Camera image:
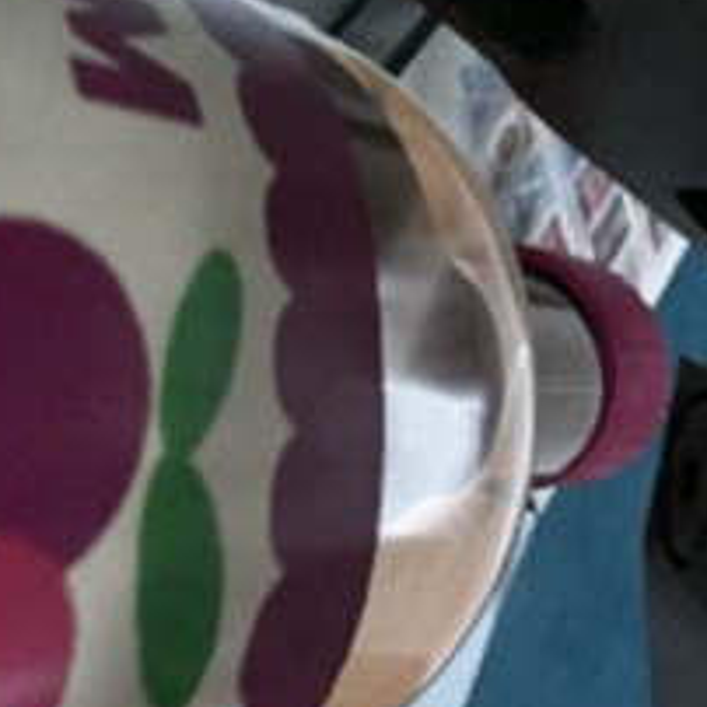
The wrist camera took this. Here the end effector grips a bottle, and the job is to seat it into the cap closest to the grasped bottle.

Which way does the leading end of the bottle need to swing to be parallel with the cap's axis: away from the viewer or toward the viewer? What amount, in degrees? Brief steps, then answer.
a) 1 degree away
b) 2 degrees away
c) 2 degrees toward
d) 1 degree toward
If it were straight, the bottle would be seen about 28° from end-on
It's seen about 26° from end-on
Its rear end leans 28 - 26 = 2° toward the viewer, so its leading end points away from the viewer
Final answer: c
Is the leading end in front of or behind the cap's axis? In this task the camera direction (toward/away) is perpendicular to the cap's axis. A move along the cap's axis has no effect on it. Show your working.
Leading end at [503, 377], cap at [501, 362]
Gap along the axis ≈ 4.1 mm
Pushed straight in, it lands at [518, 377]
Its miss has a component of 16.4 px toward the viewer
Scale that way ≈ 7.09 px/mm
Offset = 16.4 / 7.09 = 2.3 mm
Final answer: in front
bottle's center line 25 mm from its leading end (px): [399, 377]
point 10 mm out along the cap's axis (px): [462, 362]
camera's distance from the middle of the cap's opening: 15.6 cm
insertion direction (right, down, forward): [0.62, 0.20, 0.76]
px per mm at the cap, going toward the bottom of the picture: 8.1
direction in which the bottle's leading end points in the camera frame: [0.59, 0.21, 0.78]
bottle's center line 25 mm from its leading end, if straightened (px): [391, 377]
